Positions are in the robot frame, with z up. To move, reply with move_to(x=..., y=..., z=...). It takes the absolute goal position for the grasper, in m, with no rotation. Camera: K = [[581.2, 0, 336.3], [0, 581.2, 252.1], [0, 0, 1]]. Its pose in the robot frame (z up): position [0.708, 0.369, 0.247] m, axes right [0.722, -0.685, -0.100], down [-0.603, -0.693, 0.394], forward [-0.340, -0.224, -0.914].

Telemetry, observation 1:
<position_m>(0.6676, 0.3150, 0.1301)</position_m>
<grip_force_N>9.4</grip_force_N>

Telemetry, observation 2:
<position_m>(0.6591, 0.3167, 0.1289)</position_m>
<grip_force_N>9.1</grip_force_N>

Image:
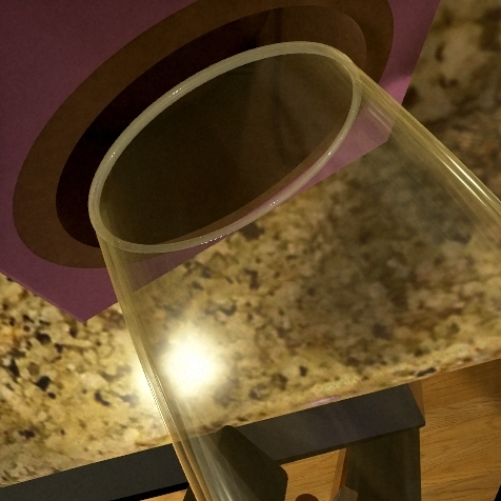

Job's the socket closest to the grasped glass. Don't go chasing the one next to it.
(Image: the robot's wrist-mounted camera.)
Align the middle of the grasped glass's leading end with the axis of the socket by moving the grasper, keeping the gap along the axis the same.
move_to(x=0.6592, y=0.3165, z=0.1284)
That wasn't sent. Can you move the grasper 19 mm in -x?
move_to(x=0.6401, y=0.3167, z=0.1289)
